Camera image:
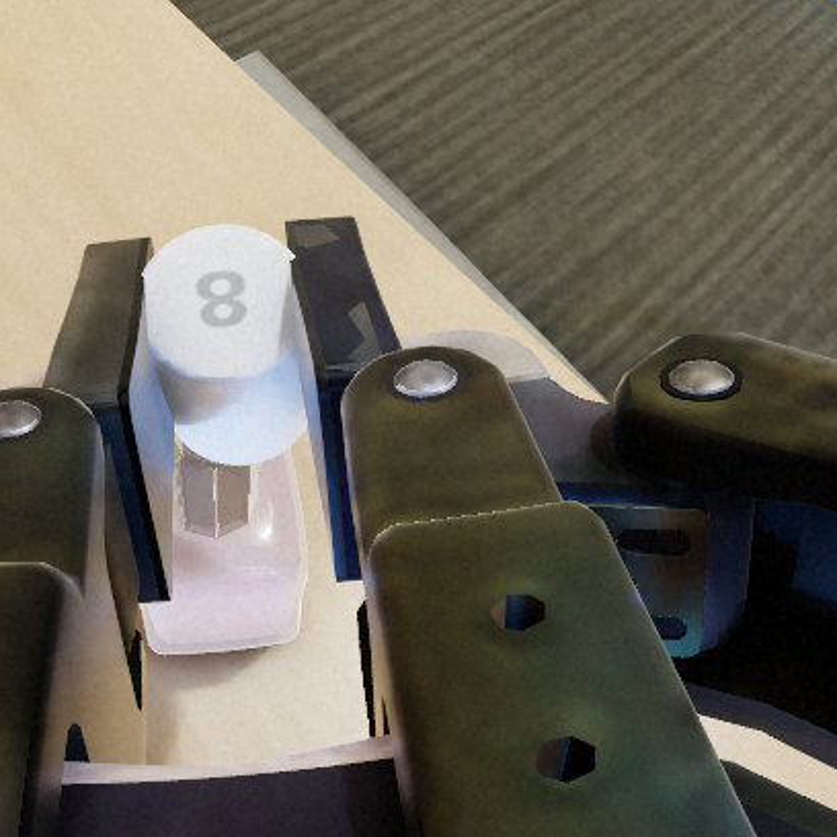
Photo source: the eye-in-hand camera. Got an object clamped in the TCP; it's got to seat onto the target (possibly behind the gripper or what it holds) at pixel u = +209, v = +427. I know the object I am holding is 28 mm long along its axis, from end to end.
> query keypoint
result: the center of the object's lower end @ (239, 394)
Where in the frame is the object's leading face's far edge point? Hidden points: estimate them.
(236, 327)

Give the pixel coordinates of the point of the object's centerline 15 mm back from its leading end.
(230, 347)

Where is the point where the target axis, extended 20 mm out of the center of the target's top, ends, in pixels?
(205, 350)

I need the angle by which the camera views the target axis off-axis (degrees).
27

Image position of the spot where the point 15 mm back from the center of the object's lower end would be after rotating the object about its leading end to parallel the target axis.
(240, 327)

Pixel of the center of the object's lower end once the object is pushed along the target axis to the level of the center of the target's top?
(239, 453)

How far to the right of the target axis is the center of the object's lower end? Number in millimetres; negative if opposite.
4

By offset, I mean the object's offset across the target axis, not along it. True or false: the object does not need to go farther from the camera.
False

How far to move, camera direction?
4 mm away from the camera.

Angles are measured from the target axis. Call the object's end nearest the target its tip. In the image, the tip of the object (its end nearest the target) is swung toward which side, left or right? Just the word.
right

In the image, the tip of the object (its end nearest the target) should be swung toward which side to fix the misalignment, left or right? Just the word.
left

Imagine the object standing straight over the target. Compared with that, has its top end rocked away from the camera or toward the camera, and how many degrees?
Toward the camera, 9 degrees.

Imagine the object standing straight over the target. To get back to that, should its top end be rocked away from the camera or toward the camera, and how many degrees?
Away from the camera, 9 degrees.

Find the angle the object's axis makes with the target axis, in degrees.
10

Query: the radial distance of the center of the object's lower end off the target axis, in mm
6
